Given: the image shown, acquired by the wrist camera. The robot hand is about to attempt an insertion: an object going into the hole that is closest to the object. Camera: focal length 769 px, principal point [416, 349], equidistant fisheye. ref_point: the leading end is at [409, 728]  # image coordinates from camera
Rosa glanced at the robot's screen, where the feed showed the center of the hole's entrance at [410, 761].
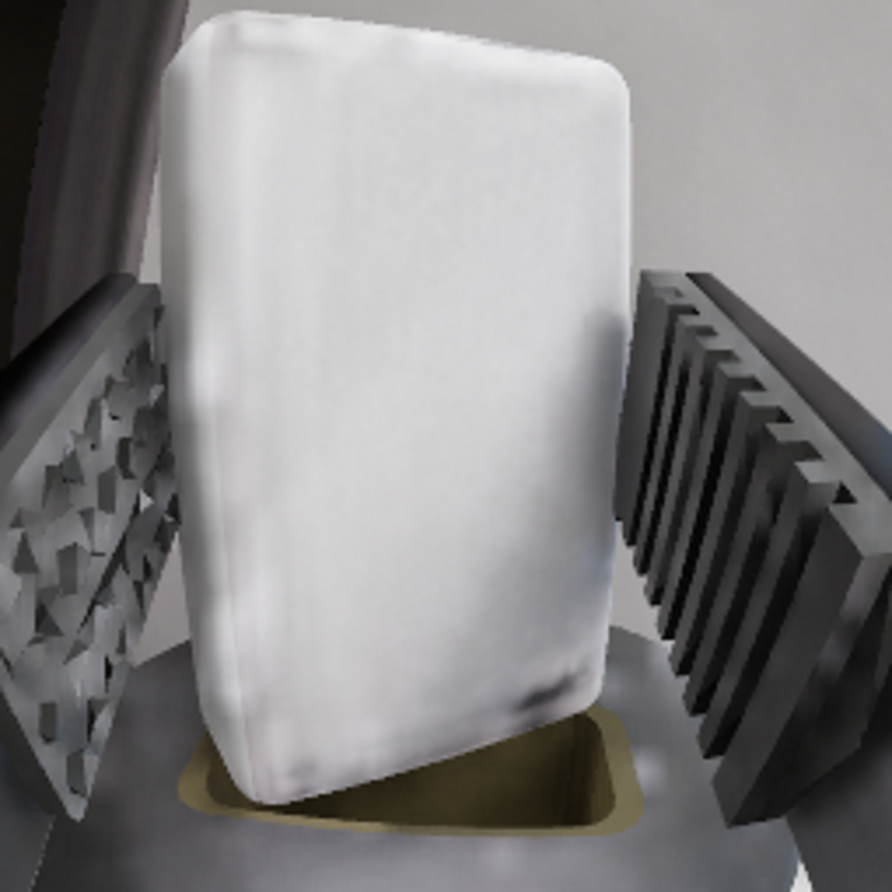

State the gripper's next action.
Twist the object 33° clockwise, as seen from its tail end. Then slide it straight in.
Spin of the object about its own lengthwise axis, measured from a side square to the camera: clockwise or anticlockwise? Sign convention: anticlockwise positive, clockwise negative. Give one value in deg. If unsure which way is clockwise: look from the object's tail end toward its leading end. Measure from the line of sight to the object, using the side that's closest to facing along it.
26
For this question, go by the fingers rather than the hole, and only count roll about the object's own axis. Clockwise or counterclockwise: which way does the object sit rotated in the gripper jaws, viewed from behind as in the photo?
Counterclockwise
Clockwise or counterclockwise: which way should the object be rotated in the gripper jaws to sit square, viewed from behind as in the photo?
Clockwise
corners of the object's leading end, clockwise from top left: [212, 727], [516, 649], [600, 712], [257, 825]
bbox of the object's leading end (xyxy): [212, 649, 600, 825]
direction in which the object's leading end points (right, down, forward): [0.00, 0.99, 0.15]
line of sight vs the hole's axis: 51°
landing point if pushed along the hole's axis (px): [410, 765]
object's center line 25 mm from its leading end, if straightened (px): [403, 519]
